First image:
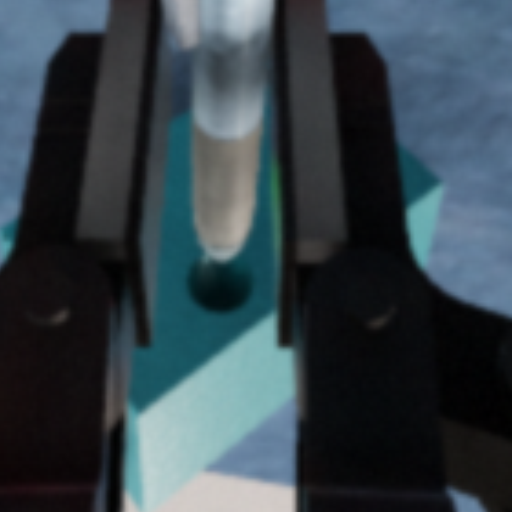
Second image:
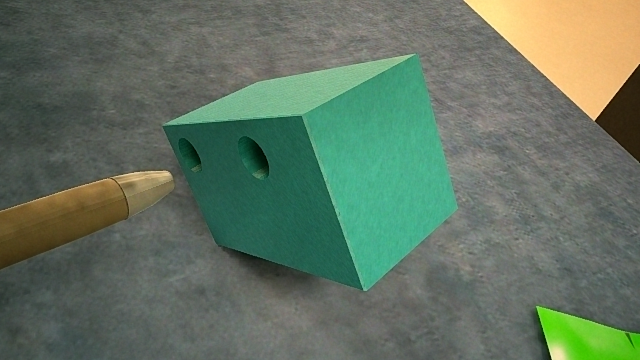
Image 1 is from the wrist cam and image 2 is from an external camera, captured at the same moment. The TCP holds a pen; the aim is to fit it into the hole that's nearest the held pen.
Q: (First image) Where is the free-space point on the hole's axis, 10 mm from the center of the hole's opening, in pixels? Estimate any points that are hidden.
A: (221, 253)

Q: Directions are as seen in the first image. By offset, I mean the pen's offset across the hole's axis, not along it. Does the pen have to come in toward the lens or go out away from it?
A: out

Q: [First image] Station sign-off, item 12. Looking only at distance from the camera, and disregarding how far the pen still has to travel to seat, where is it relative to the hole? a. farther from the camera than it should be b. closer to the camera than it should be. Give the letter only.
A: b

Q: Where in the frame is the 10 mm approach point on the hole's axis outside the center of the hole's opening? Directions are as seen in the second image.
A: (224, 174)

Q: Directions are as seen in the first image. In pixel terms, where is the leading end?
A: (221, 248)

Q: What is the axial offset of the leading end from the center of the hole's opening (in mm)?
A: 26.1

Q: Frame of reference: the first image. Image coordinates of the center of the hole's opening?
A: (220, 281)

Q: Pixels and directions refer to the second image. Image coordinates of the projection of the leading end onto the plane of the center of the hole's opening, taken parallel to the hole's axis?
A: (255, 135)

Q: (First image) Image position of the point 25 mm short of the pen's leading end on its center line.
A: (224, 192)

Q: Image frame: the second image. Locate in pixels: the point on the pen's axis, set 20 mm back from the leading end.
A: (87, 209)

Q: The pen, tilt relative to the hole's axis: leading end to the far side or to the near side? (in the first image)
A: far side

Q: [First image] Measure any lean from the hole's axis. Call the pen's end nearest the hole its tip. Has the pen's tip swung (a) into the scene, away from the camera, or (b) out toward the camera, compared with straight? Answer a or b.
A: a

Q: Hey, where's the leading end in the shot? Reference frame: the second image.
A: (170, 179)

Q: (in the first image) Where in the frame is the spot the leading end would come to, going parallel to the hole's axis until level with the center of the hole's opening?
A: (219, 324)

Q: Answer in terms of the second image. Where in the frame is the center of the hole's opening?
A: (253, 158)

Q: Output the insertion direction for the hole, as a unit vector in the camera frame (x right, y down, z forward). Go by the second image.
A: [0.70, -0.46, 0.55]
